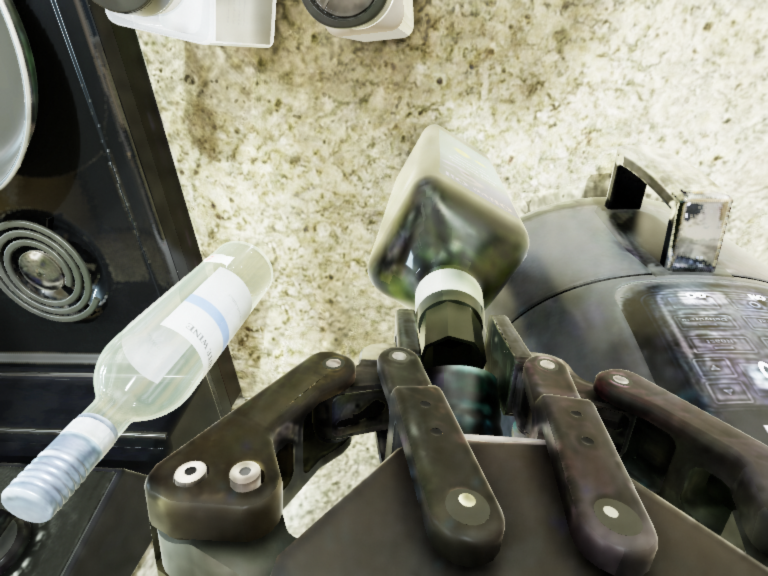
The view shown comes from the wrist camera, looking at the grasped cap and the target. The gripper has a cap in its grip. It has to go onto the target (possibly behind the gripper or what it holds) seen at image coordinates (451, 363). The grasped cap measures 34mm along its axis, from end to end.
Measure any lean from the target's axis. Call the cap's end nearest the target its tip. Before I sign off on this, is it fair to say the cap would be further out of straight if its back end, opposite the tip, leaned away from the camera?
Yes

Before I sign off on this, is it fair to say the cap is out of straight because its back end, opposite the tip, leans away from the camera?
Yes

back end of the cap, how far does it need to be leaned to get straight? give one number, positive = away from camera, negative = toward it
-26.6°
